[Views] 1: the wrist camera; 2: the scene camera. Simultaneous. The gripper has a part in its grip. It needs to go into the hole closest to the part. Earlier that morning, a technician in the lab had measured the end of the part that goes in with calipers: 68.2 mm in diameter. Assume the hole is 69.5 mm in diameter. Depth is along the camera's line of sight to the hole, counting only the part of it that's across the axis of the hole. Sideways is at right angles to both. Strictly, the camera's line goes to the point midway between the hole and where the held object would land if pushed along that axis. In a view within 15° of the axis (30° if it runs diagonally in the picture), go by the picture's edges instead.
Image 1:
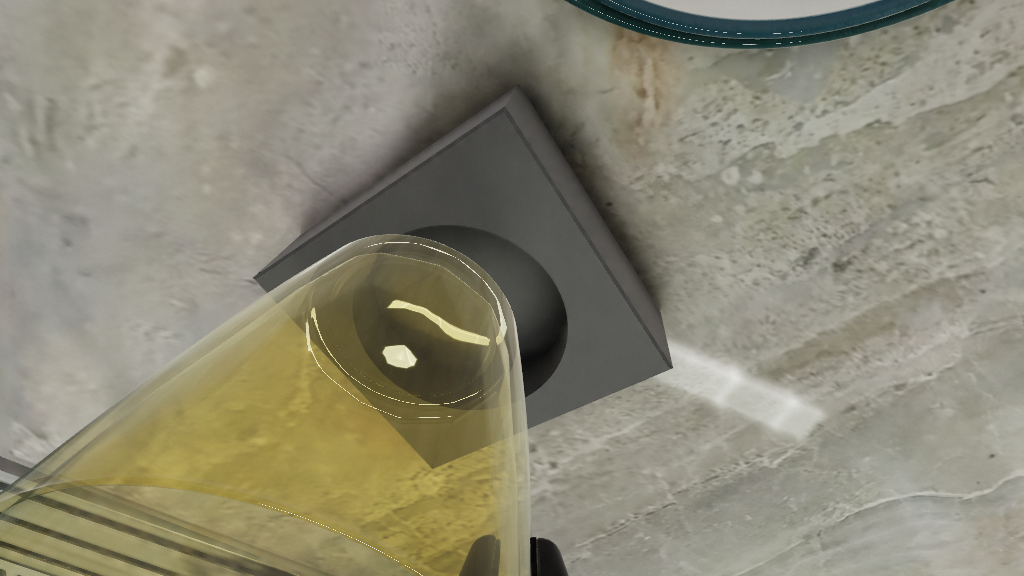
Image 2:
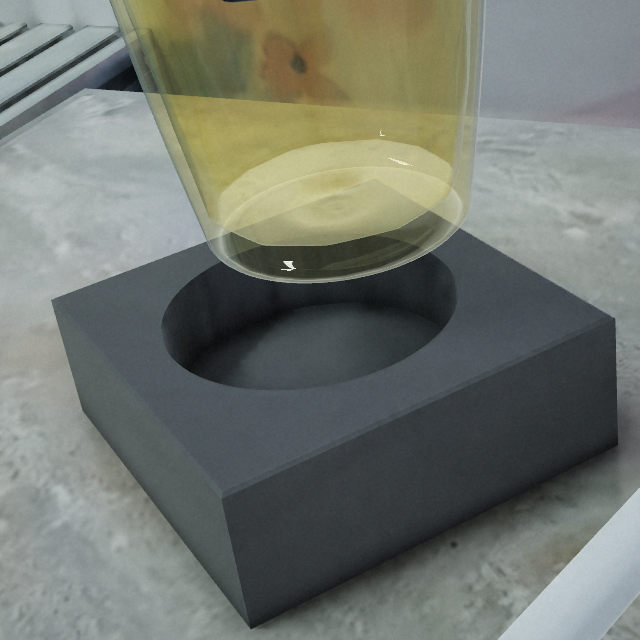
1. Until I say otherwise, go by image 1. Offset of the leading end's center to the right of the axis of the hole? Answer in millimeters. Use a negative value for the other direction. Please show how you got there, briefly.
Leading end at (411, 329), hole at (458, 326)
Gap along the axis ≈ 16.2 mm
Pushed straight in, it lands at (425, 301)
Its miss has a component of 39.8 px to the left
Scale that way ≈ 3.18 px/mm
Offset = 39.8 / 3.18 = 12.5 mm
=> -12.5

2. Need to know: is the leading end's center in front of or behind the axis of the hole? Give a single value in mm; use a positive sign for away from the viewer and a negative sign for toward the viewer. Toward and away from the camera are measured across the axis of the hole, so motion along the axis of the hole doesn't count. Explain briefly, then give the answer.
Image 1: leading end at (411, 329), hole at (458, 326)
Image 2: leading end at (338, 219), hole at (308, 304)
Let g be the gap along the axis, d the offset away from image 1's camera, and s the offset to the right in image 1
s ≈ -12.5 mm
In image 1 it looks 5.4 mm out along the axis: 0.58 g + 0.82 d + 0.05 s = 5.4
In image 2 it looks 18.2 mm out along the axis: 0.87 g + 0.27 d - 0.42 s = 18.2
Solving: g = 16.1 mm, d = -4.1 mm
=> -4.1

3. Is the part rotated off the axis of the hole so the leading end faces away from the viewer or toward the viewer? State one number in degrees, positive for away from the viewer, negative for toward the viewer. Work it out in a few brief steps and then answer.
If it were straight, the part would be seen about 37° from end-on
It's seen about 38° from end-on
Its rear end leans 38 - 37 = 1° away from the viewer, so its leading end points toward the viewer
=> -1

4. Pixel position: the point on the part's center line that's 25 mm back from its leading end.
(385, 385)

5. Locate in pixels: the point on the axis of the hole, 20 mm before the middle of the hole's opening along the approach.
(444, 364)

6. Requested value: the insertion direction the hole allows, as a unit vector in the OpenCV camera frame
[0.12, -0.48, 0.87]

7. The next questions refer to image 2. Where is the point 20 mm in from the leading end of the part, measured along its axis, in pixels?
(326, 140)

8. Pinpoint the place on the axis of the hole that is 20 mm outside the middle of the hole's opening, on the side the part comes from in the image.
(295, 228)

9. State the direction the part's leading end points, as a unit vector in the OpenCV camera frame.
[0.15, 0.84, 0.51]

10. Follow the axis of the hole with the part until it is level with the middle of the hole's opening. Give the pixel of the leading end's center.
(347, 280)

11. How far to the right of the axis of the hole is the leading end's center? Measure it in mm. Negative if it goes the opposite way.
10.0

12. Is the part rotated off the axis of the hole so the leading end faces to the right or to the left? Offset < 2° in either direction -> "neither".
neither
